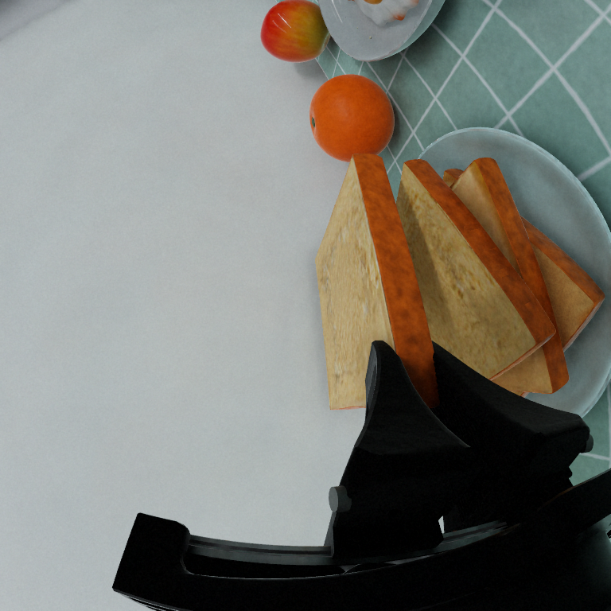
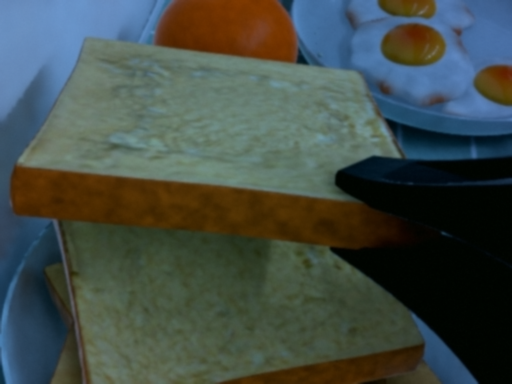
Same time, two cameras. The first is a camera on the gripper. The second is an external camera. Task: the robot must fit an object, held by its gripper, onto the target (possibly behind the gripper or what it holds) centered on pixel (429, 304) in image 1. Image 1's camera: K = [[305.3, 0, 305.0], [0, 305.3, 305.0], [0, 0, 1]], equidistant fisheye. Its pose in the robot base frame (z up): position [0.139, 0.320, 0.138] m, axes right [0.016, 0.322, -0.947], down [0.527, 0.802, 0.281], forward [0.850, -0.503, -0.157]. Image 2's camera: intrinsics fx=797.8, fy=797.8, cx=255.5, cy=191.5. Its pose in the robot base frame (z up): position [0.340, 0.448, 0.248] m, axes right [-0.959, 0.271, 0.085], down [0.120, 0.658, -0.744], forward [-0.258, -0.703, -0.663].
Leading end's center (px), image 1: (368, 302)
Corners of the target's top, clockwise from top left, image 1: (403, 161), (545, 343), (437, 415), (371, 286)
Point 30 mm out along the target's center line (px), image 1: (384, 319)
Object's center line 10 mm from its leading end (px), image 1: (350, 303)
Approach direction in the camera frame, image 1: [0.95, -0.28, 0.16]
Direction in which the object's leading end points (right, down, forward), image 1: [0.99, -0.04, 0.16]
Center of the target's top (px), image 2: (222, 247)
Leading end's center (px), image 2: (225, 149)
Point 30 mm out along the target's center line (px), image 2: (227, 184)
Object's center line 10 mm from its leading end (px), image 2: (229, 122)
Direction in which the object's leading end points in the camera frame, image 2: [-0.15, 0.87, 0.47]
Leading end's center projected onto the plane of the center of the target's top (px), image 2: (219, 224)
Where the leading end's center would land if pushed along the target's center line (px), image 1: (420, 286)

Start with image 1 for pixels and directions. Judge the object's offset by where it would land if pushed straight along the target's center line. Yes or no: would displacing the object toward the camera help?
Yes

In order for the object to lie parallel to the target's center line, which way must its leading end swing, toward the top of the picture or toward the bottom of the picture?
Up

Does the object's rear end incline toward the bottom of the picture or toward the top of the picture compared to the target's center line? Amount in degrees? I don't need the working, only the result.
Up, 14°

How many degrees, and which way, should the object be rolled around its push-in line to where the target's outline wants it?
15° counterclockwise.

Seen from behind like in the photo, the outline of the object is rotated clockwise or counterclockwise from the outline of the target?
clockwise
